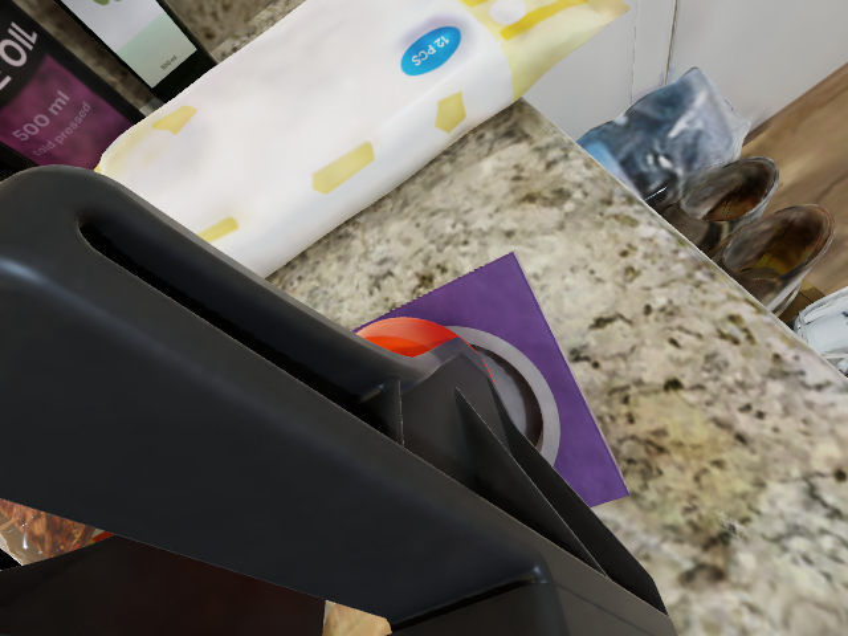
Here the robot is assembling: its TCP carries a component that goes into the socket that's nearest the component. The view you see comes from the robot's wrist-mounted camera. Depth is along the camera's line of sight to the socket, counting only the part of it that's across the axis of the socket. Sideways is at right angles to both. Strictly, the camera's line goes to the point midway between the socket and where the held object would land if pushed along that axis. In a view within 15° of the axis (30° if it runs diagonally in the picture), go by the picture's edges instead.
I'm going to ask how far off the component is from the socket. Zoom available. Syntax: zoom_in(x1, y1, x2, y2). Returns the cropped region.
zoom_in(170, 80, 650, 560)
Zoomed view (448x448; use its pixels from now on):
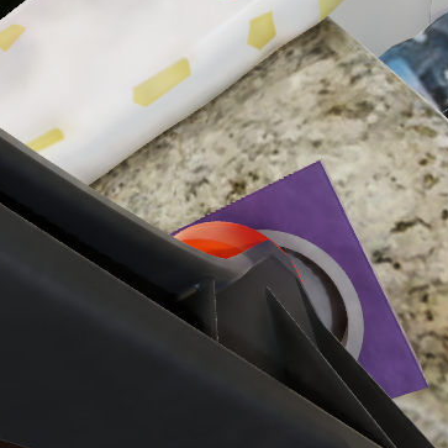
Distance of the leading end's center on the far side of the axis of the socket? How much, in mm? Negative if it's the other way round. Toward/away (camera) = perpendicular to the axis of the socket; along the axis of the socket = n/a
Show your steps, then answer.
Leading end at [224, 301], socket at [264, 323]
Gap along the axis ≈ 4.9 mm
Pushed straight in, it lands at [227, 296]
Its miss has a component of 5.2 px toward the camera
Scale that way ≈ 2.59 px/mm
Offset = 5.2 / 2.59 = 2.0 mm
Answer: -2.0
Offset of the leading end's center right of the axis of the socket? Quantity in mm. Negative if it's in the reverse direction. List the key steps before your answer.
Leading end at [224, 301], socket at [264, 323]
Gap along the axis ≈ 4.9 mm
Pushed straight in, it lands at [227, 296]
Its miss has a component of 45.1 px left
Scale that way ≈ 2.82 px/mm
Offset = 45.1 / 2.82 = 16.0 mm
Answer: -16.0
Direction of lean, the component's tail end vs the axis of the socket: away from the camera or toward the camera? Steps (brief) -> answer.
If it were straight, the component would be seen about 24° from end-on
It's seen about 29° from end-on
Its tail end leans 29 - 24 = 5° away from the camera, so its leading end points toward the camera
Answer: Away
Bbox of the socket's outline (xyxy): [187, 244, 348, 398]
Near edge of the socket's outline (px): [303, 254]
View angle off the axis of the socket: 24°
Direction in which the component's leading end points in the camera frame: [0.26, -0.23, 0.94]
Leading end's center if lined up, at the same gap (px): [262, 329]
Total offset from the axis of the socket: 16.1 mm
